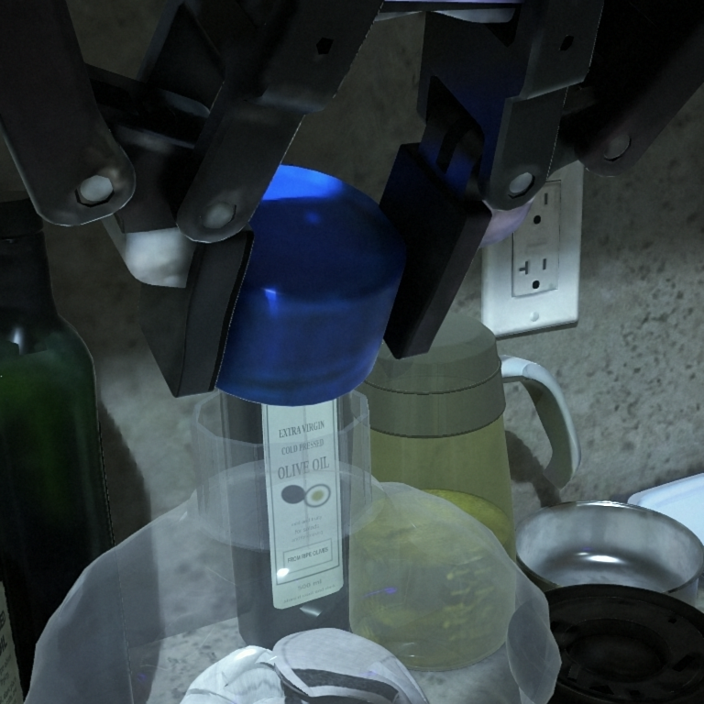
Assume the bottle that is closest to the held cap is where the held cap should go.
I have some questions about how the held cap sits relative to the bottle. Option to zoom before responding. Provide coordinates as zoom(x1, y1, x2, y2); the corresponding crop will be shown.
zoom(60, 80, 490, 510)
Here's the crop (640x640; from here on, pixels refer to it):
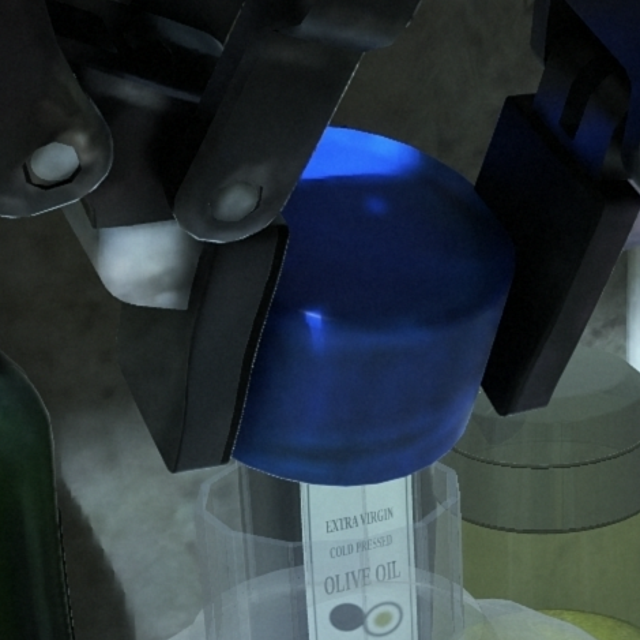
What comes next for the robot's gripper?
Tilt the held cap's tail end 12.5 degrees to the left and 23.1 degrees further from the camera, pivoting on its lower end. Shift the held cap 0.7 mm to the right. Then slide it straight on.
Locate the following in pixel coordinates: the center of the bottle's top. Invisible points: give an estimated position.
(328, 490)
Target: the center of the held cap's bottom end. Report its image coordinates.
(316, 377)
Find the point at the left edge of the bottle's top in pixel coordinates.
(192, 499)
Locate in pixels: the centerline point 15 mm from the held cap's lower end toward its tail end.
(336, 289)
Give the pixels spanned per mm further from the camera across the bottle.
2.8
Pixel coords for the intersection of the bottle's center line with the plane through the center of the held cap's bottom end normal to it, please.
(321, 378)
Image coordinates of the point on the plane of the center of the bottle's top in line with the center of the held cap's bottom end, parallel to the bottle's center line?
(323, 490)
